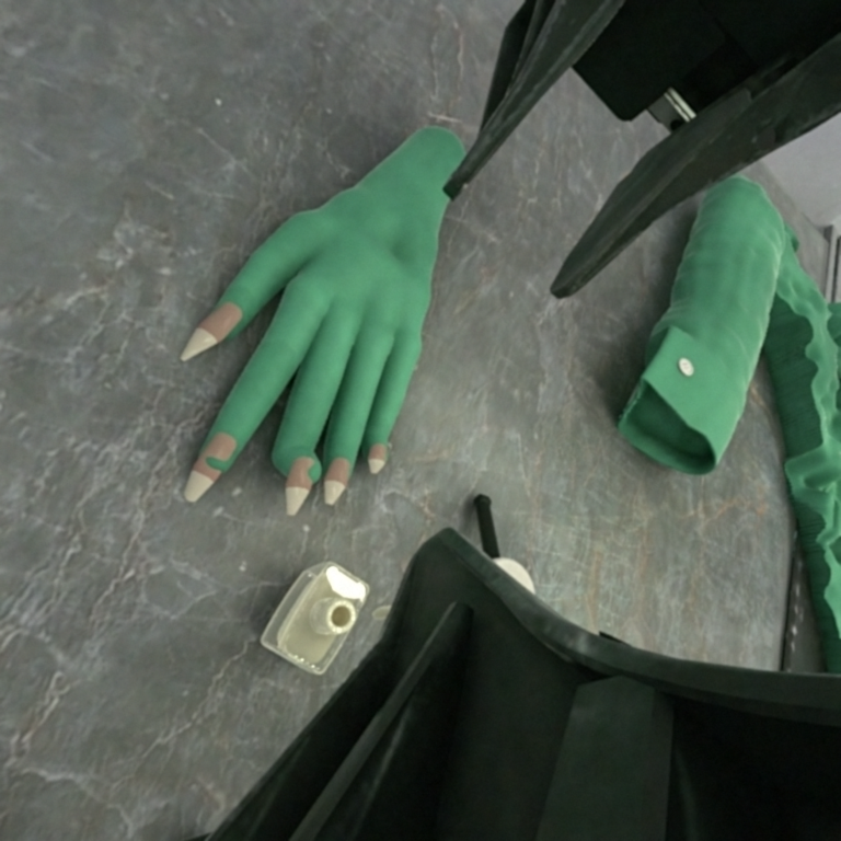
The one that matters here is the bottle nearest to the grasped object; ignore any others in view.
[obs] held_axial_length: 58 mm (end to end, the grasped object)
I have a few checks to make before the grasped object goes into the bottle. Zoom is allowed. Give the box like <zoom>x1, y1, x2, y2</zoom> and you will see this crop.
<zoom>280, 550, 390, 660</zoom>
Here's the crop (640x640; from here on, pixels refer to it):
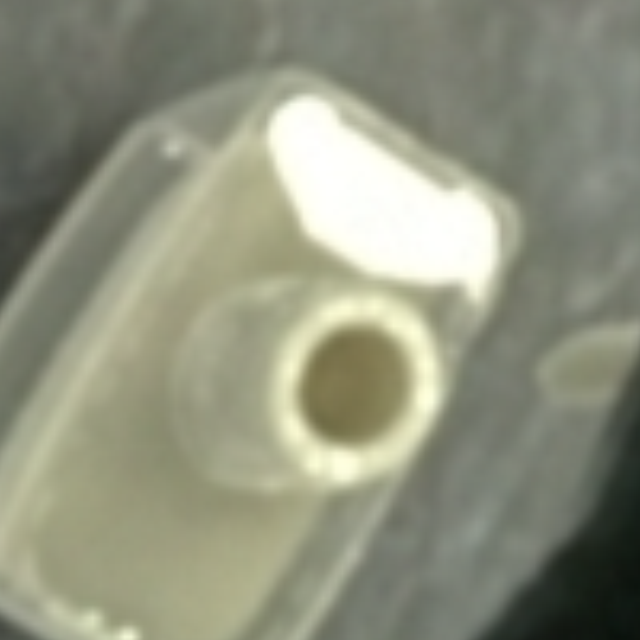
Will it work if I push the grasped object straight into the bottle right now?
No. Tilt the grasped object's tail end 3° down in the image and 3° towards the camera, pivoting on its leading end. Shift the grasped object 1.8 mm away from the camera. Then slide it straight in.
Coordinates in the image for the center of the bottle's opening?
[354, 385]
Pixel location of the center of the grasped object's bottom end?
[559, 370]
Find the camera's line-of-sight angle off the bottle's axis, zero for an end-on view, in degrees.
22°
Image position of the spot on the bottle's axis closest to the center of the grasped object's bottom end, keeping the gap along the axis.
[591, 383]
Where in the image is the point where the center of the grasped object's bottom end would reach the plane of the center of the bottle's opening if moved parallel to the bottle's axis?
[326, 373]
